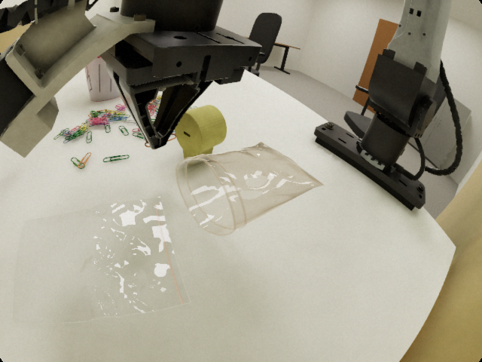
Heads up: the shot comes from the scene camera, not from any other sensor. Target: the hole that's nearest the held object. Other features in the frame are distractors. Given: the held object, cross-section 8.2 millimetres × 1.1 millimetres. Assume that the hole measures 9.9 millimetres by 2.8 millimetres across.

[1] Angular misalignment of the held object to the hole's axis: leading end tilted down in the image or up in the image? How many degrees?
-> 1° down
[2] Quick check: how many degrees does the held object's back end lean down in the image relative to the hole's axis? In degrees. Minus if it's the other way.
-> -1
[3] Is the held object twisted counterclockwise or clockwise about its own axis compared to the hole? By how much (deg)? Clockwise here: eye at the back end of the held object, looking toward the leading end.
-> Can't tell exactly from this view: somewhere between 18° clockwise and 32° counterclockwise. A closer look or another angle would help.
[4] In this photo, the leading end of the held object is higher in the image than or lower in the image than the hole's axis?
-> higher
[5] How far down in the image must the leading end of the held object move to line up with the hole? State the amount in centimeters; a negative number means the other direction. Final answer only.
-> 0.33
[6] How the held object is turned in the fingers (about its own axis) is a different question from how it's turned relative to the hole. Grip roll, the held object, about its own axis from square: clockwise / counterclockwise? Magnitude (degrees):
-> Hard to tell from this view: probably between 24° clockwise and 26° counterclockwise. A closer look or another angle would help.
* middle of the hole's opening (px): [186, 134]
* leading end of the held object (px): [175, 134]
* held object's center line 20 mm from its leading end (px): [156, 141]
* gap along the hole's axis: 1.10 cm
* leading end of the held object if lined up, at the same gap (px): [177, 138]
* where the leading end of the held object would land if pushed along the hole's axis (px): [185, 131]
